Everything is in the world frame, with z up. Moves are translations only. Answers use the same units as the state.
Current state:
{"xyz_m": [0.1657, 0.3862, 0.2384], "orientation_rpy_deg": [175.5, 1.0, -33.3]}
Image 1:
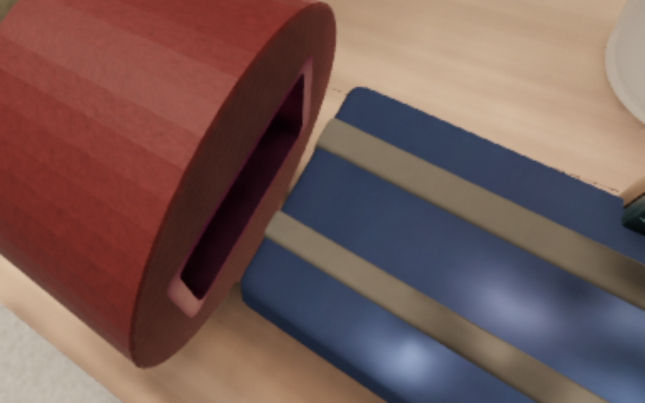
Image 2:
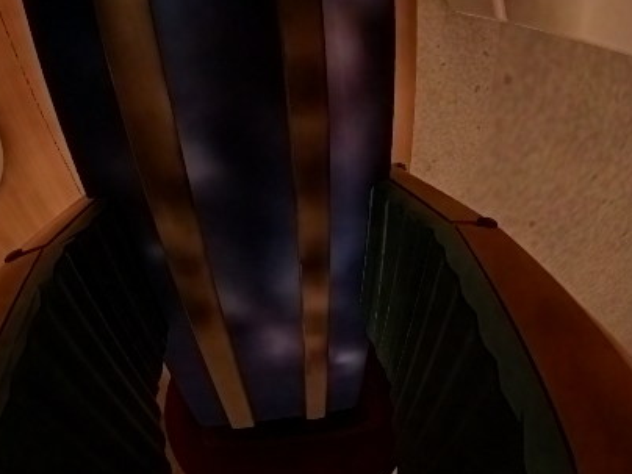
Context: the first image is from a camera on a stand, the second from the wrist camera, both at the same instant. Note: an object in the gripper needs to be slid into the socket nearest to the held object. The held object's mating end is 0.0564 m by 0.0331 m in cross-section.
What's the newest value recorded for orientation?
[175.5, 1.0, -33.3]
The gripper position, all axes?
[0.1657, 0.3862, 0.2384]
